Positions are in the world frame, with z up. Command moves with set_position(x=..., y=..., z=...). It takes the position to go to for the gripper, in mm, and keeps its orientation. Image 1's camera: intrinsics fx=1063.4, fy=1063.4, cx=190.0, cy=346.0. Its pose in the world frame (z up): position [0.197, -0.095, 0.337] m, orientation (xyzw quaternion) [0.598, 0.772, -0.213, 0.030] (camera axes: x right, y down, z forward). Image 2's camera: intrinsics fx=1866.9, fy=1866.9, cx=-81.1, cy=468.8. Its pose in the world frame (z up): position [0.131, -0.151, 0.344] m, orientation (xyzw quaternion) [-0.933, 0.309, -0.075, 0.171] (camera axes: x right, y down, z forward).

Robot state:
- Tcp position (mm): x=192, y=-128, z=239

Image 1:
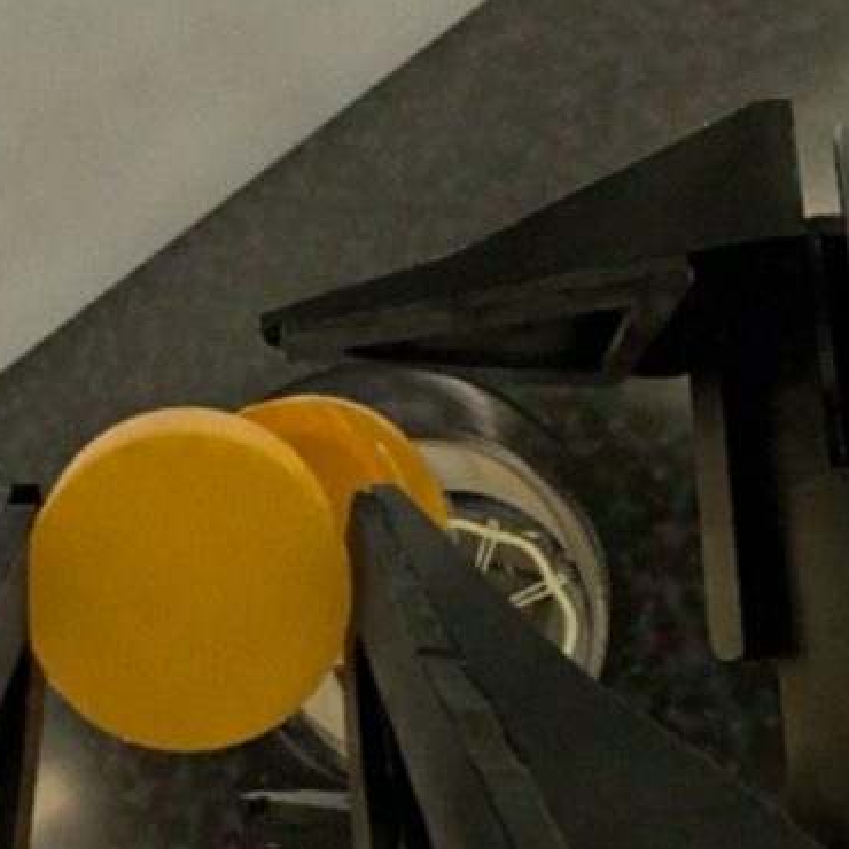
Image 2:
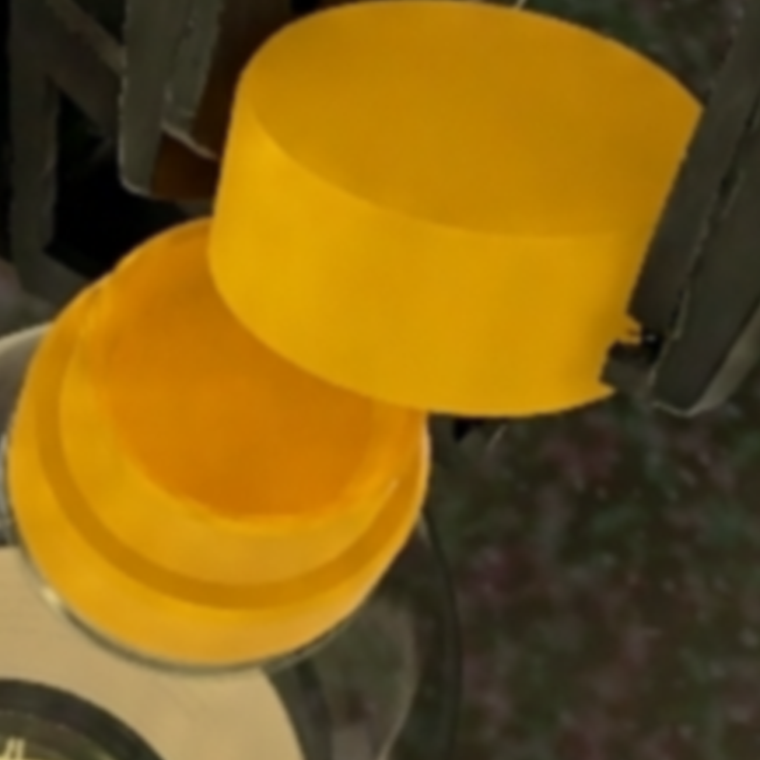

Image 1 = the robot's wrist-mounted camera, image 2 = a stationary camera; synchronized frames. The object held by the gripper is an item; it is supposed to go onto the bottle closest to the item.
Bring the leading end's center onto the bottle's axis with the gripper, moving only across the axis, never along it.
set_position(x=184, y=-123, z=239)
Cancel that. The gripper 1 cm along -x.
set_position(x=182, y=-128, z=239)
